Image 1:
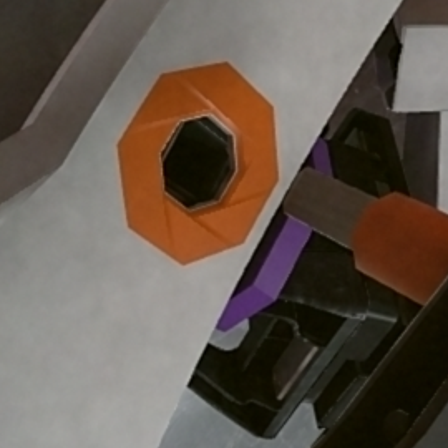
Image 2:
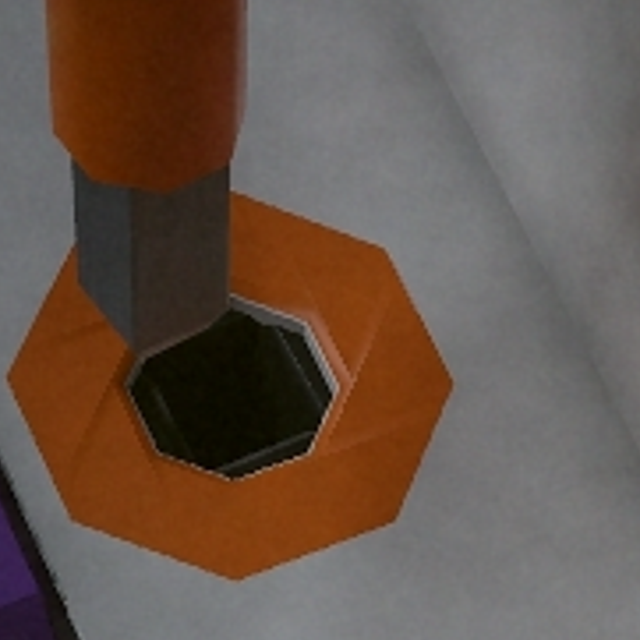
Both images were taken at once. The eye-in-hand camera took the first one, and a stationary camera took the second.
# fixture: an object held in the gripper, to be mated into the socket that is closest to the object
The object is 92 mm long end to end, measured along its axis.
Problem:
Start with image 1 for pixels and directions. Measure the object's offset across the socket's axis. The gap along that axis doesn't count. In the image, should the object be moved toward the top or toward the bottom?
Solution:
Top
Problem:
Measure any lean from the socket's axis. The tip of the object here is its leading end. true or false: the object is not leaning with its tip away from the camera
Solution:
false
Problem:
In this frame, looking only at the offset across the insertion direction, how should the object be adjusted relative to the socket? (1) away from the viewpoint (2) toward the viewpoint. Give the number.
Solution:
2
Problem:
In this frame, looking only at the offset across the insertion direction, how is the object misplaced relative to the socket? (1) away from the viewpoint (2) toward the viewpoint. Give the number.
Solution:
1
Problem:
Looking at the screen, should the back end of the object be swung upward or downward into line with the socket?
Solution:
upward
